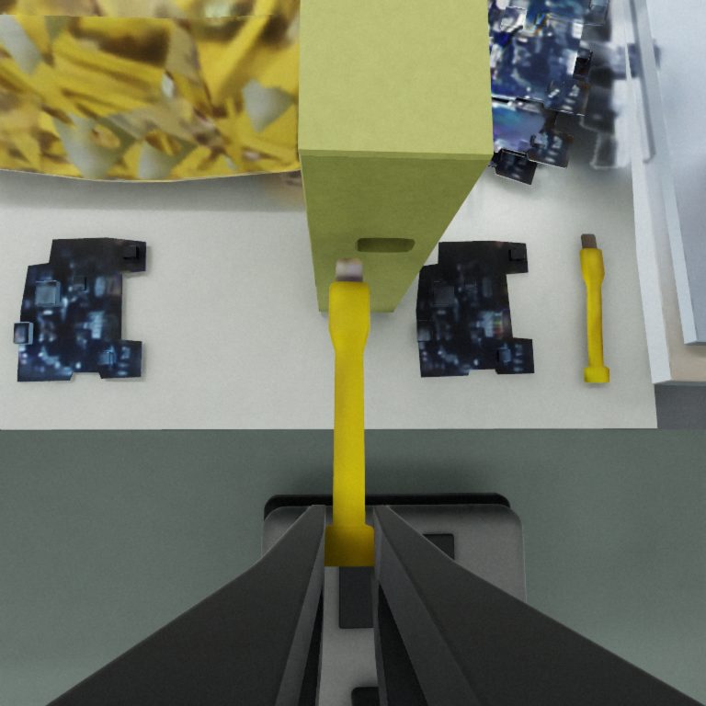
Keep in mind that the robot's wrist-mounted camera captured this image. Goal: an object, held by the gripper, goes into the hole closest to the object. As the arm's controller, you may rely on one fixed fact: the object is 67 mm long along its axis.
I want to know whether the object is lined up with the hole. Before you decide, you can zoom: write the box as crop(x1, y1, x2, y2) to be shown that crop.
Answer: crop(220, 200, 460, 440)
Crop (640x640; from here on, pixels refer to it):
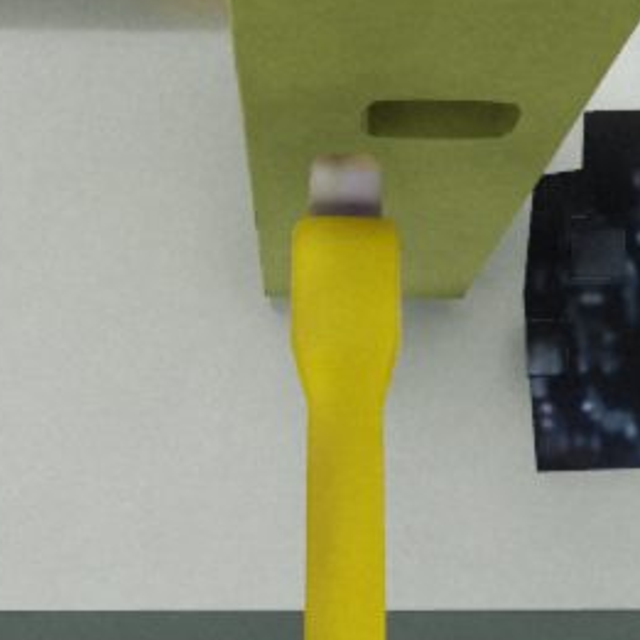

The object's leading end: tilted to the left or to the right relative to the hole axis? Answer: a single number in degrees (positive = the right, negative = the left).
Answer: -1

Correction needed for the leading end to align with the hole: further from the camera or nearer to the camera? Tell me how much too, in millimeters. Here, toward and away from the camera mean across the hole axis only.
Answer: Further, 7.1 mm

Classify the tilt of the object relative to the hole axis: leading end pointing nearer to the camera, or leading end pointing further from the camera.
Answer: Further

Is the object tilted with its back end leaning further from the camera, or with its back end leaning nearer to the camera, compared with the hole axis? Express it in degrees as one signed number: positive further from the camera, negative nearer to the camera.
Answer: -14
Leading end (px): (345, 158)
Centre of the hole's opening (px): (439, 120)
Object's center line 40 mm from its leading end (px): (345, 596)
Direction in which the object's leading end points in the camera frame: [0.00, -0.94, 0.35]
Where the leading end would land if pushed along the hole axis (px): (345, 93)
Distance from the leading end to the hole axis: 11.3 mm
